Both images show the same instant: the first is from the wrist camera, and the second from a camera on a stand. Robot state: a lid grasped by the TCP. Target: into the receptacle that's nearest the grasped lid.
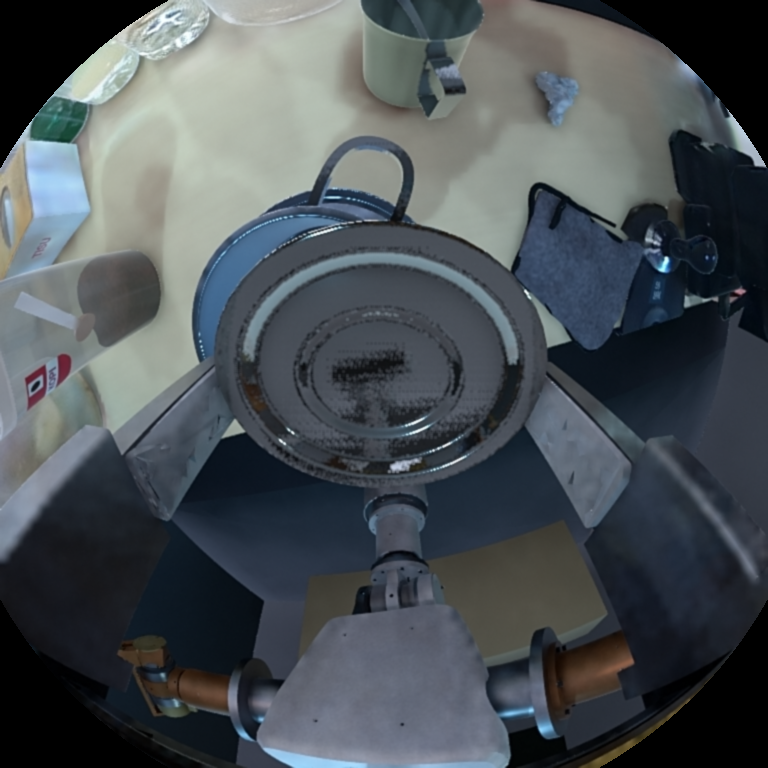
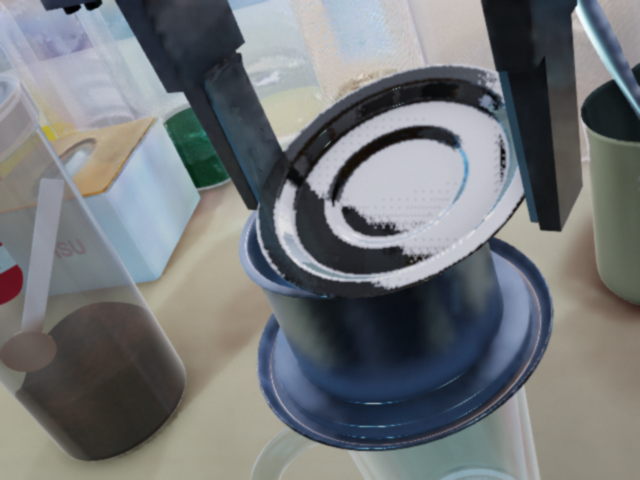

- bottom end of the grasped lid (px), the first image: (380, 379)
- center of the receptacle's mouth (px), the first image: (303, 341)
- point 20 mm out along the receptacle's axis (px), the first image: (282, 373)
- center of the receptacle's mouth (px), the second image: (354, 209)
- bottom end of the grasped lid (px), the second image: (399, 188)
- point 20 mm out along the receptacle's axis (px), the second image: (332, 149)
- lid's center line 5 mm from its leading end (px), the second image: (391, 175)
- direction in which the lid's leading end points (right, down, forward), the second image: [0.44, 0.59, 0.67]
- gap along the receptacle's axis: 12.2 mm
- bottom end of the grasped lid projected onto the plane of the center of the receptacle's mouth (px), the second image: (411, 226)
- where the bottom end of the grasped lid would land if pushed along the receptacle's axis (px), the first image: (379, 359)
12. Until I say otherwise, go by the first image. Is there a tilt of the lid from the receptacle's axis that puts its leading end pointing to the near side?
yes
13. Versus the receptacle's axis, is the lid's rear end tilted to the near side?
no
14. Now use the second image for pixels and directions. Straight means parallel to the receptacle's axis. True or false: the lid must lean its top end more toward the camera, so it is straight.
False
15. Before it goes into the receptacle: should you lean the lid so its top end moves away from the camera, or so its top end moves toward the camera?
away
